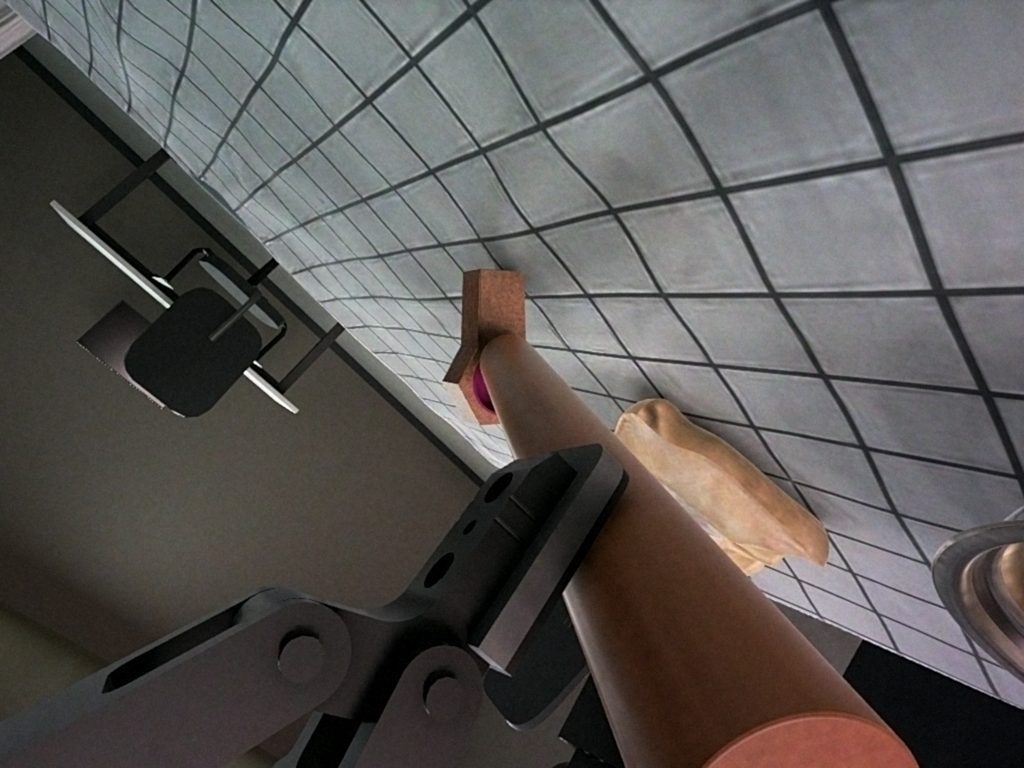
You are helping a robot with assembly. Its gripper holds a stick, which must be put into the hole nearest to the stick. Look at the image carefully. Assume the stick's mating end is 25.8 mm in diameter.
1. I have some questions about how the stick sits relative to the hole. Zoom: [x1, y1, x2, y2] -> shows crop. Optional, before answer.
[400, 200, 700, 500]
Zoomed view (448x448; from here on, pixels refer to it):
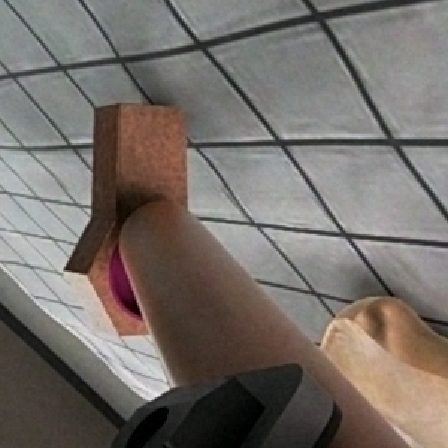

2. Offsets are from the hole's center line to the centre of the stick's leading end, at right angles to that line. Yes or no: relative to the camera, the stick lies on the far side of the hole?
No

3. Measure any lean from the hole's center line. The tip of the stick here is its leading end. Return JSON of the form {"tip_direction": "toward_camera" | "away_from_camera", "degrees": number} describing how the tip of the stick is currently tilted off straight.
{"tip_direction": "away_from_camera", "degrees": 20}

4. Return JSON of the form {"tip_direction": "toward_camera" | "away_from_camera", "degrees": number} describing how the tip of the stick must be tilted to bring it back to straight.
{"tip_direction": "toward_camera", "degrees": 20}

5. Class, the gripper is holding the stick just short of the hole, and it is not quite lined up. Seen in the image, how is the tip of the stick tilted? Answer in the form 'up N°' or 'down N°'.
up 11°

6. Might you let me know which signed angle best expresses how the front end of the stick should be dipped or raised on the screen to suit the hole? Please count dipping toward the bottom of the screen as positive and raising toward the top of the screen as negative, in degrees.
+11°

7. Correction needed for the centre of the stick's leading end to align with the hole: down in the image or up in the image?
down

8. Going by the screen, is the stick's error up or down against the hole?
The error is up on the screen.

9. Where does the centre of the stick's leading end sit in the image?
x=161, y=242

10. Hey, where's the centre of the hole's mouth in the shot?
x=153, y=272

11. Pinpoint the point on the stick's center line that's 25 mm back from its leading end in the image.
x=171, y=259

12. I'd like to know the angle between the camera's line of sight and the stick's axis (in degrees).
12

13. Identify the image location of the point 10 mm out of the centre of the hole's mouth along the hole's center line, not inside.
x=168, y=275

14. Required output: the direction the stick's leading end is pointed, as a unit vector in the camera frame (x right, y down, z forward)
[-0.12, -0.21, 0.97]

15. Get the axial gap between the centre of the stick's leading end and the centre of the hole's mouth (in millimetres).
7.3

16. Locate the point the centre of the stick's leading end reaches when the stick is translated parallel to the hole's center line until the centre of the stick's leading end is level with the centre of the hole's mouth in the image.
x=150, y=241
